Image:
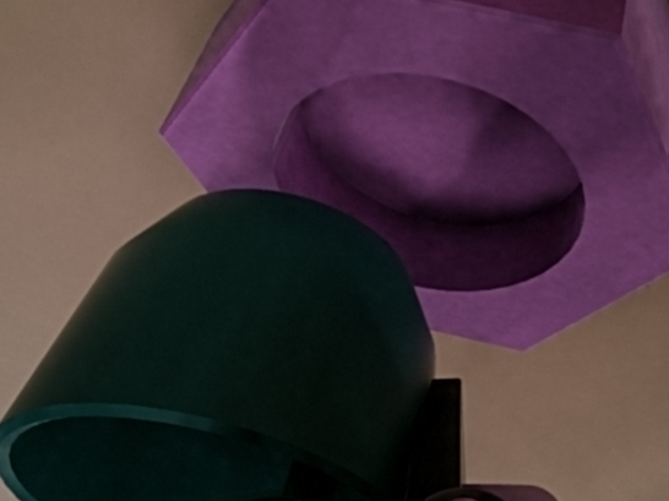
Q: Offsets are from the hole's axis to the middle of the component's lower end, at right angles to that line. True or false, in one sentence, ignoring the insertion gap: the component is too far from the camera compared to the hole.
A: True, it is too far from the camera.

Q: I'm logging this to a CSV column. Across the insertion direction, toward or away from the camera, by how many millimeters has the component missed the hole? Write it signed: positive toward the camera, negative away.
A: -5.2

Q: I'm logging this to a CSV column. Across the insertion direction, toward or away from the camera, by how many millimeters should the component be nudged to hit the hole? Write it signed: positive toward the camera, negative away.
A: 5.2

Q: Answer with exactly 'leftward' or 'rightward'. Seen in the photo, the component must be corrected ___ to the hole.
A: rightward

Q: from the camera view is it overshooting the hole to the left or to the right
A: to the left

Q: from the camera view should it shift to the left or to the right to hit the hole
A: to the right

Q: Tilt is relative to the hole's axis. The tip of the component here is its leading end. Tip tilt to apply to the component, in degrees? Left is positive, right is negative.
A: -2.3°

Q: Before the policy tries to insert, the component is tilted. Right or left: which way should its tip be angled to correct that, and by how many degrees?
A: Right, 2.3 degrees
